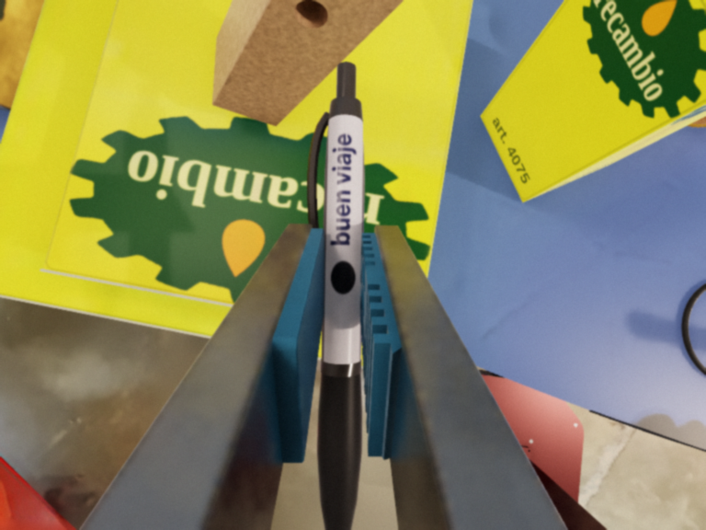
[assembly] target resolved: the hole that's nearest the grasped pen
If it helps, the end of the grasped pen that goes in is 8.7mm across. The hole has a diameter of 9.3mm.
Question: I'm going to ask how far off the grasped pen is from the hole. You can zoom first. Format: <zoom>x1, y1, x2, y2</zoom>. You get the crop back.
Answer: <zoom>170, 0, 440, 270</zoom>
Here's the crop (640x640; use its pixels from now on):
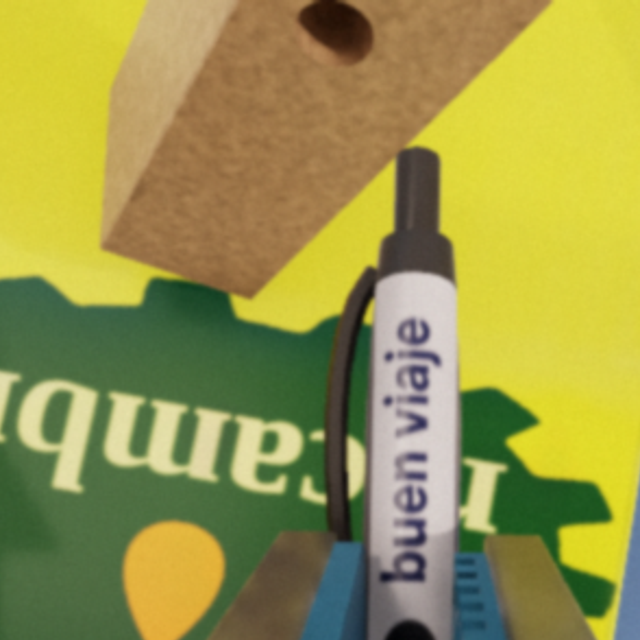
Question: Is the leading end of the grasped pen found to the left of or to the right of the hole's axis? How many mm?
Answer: right, 10 mm
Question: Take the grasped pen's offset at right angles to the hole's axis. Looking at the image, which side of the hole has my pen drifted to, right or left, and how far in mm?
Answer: Right, 10 mm
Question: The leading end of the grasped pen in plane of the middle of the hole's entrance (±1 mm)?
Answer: no
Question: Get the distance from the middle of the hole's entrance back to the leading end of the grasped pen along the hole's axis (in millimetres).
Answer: 18 mm
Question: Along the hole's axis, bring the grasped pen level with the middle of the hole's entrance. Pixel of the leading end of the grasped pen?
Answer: (421, 17)
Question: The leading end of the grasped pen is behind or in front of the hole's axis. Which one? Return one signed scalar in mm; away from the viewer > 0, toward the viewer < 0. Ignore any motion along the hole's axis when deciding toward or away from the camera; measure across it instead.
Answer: -4
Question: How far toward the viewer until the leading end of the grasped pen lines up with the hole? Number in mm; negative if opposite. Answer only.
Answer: -4
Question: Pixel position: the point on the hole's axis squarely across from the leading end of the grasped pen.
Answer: (328, 175)
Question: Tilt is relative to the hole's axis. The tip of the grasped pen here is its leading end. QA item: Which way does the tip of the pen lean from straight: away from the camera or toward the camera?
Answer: The tip leans 3° toward the camera.
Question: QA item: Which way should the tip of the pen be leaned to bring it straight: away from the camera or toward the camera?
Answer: The tip should be leaned 3° away from the camera.
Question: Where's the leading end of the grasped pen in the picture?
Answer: (418, 161)
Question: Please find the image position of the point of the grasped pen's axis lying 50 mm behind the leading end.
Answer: (410, 604)
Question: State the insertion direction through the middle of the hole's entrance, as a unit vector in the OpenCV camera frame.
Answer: [0.02, -1.00, 0.09]
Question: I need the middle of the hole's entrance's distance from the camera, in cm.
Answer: 11.7 cm
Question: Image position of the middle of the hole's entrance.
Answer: (334, 35)
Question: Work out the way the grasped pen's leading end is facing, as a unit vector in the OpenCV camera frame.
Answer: [0.02, -1.00, 0.04]
